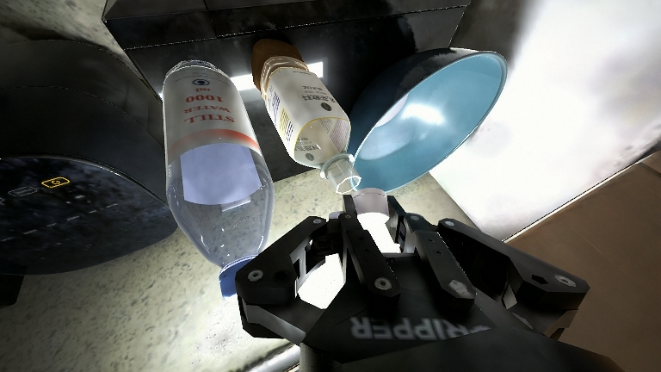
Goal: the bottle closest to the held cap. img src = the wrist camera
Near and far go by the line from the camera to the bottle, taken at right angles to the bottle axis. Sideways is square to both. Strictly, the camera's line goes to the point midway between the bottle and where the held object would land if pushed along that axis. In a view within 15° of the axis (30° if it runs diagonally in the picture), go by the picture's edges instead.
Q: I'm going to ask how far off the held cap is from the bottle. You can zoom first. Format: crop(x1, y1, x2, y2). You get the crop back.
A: crop(300, 160, 400, 260)
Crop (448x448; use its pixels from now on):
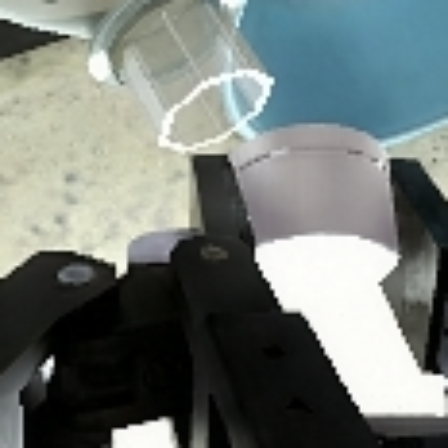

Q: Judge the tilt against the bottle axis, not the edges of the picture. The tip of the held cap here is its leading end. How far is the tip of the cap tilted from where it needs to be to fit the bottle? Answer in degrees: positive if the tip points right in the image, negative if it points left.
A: +24°

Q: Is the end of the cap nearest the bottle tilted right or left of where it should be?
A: right

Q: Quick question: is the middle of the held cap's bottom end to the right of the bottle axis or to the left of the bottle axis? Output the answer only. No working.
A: right

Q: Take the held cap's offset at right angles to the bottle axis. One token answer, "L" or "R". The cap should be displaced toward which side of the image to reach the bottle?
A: L

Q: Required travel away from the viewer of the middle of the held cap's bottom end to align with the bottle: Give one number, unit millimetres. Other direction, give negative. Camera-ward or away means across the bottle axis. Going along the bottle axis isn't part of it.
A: -6.6

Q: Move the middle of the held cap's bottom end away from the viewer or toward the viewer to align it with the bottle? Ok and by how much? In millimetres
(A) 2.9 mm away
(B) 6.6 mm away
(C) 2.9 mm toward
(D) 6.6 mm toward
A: D

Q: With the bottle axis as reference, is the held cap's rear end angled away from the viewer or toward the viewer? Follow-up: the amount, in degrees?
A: 11° toward

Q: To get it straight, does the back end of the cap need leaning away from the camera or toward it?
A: Away from the camera

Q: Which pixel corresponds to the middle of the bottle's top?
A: (215, 112)

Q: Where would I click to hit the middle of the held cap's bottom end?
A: (304, 166)

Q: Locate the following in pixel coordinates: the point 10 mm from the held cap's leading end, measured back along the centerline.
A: (309, 215)

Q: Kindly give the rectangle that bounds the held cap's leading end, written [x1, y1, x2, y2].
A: [223, 123, 386, 203]

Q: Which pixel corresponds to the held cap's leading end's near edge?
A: (288, 125)

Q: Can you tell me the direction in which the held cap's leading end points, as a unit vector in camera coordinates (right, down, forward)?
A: [0.01, -0.84, 0.54]

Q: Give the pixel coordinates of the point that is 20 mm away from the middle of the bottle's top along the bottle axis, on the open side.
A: (269, 200)

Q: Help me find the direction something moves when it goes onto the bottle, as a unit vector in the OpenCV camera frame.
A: [-0.43, -0.77, 0.48]

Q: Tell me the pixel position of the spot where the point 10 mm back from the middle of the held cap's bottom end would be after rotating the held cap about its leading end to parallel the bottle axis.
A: (333, 211)

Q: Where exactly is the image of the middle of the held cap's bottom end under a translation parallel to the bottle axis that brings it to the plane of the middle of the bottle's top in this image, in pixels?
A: (262, 100)
